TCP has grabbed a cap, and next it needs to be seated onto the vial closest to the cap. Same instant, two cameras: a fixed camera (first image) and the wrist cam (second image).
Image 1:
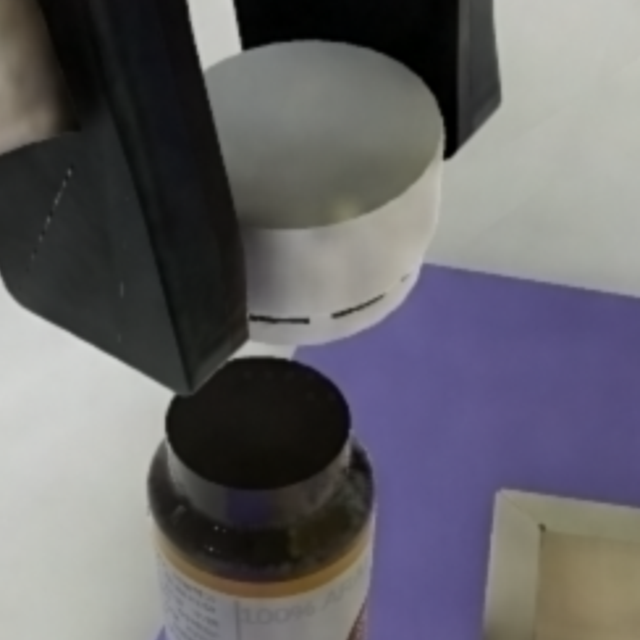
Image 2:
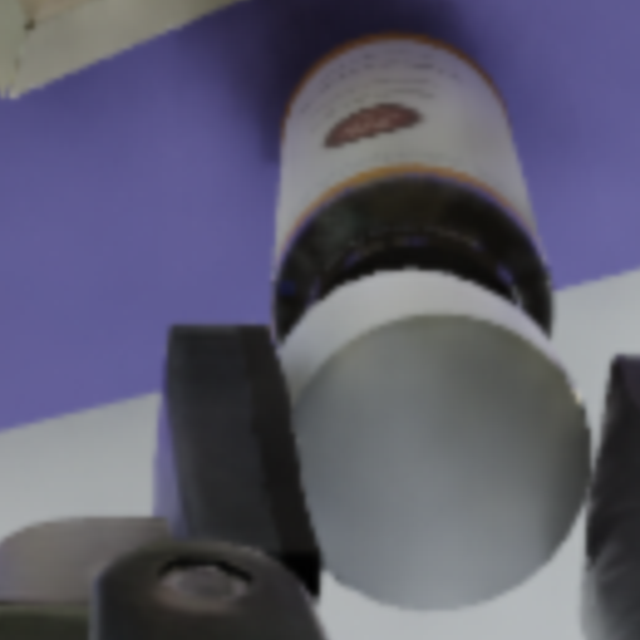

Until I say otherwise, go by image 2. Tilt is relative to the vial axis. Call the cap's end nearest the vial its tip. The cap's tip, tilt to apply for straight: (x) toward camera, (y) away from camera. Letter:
x
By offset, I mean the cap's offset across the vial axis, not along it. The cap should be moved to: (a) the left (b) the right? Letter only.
b
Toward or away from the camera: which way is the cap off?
Toward the camera
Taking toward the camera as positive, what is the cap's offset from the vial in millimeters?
4 mm
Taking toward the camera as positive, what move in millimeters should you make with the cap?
-4 mm
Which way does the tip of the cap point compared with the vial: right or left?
Left
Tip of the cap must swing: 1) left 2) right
2
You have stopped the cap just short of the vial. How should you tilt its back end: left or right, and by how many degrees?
Left, 7°
